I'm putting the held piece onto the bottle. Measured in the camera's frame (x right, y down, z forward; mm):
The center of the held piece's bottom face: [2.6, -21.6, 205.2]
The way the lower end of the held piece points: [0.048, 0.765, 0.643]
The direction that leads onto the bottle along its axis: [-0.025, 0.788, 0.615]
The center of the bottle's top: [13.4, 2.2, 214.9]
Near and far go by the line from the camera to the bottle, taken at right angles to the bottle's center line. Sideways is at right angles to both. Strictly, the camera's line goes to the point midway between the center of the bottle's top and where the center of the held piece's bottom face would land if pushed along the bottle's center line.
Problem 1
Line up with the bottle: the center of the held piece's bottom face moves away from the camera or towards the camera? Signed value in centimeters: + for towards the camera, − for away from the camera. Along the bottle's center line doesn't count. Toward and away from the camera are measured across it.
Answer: 0.6
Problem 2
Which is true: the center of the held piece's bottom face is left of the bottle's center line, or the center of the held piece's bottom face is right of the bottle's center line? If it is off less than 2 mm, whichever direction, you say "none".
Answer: Left
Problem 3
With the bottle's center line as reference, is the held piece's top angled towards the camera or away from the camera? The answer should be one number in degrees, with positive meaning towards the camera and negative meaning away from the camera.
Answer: 2.4
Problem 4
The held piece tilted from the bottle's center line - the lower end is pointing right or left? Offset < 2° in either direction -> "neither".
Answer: Right
